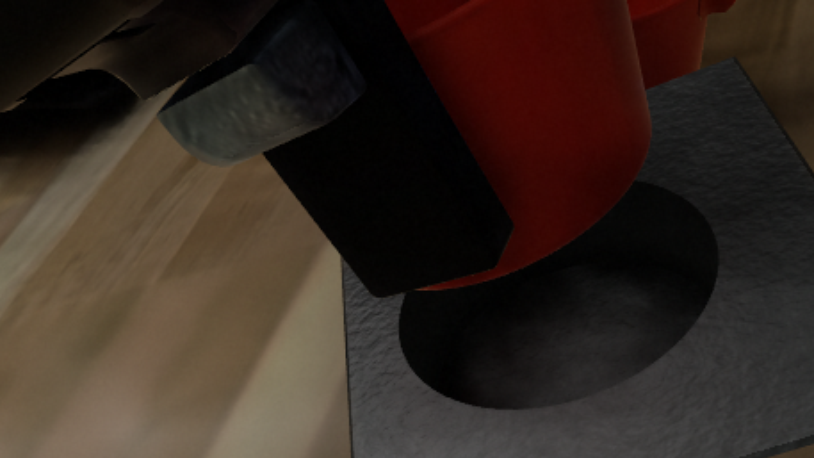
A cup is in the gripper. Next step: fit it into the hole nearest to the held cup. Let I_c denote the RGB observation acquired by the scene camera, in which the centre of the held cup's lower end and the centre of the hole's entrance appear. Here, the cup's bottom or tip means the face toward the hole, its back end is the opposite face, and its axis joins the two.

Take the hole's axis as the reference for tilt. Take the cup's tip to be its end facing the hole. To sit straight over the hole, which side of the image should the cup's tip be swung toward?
Left
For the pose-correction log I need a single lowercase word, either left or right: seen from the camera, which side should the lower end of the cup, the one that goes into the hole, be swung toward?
left
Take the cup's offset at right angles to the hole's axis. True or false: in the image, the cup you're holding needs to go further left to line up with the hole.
False
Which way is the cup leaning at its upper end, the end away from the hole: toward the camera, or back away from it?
Back away from it
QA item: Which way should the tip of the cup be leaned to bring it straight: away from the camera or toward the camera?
The tip should be leaned 5° away from the camera.
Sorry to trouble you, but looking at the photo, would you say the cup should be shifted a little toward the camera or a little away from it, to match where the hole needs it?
toward
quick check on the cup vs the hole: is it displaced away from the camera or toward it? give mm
away from the camera, 10.6 mm
